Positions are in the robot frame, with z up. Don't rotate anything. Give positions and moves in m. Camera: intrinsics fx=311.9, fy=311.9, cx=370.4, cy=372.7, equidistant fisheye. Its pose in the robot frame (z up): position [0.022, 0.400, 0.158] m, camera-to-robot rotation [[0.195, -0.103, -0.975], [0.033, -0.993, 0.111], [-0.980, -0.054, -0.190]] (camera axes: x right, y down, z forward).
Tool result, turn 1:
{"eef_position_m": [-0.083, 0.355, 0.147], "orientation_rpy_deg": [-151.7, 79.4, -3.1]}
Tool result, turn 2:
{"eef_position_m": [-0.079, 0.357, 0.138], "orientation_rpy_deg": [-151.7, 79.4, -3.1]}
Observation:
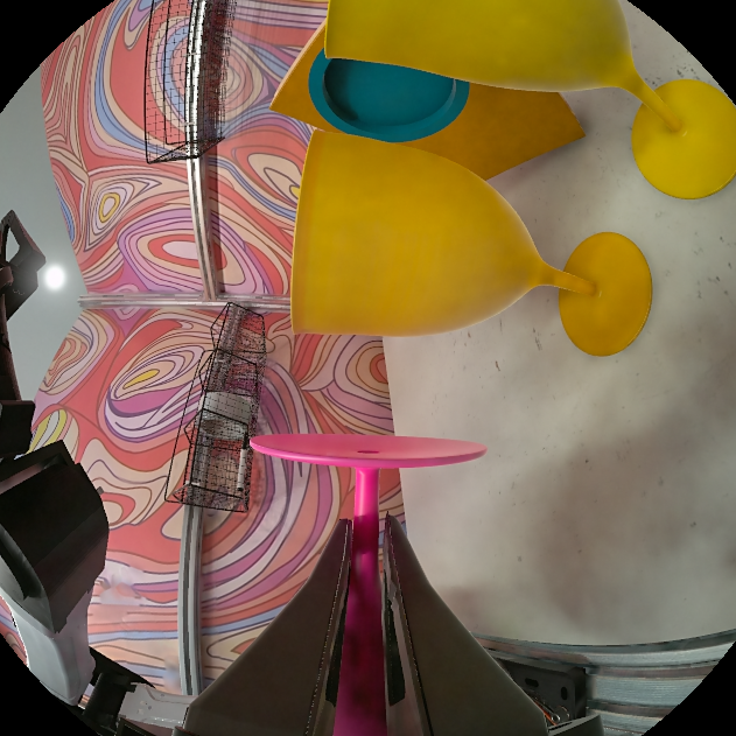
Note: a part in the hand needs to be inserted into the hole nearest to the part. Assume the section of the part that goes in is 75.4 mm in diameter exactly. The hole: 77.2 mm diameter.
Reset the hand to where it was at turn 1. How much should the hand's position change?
[-0.004, -0.002, 0.009]
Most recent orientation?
[-151.7, 79.4, -3.1]
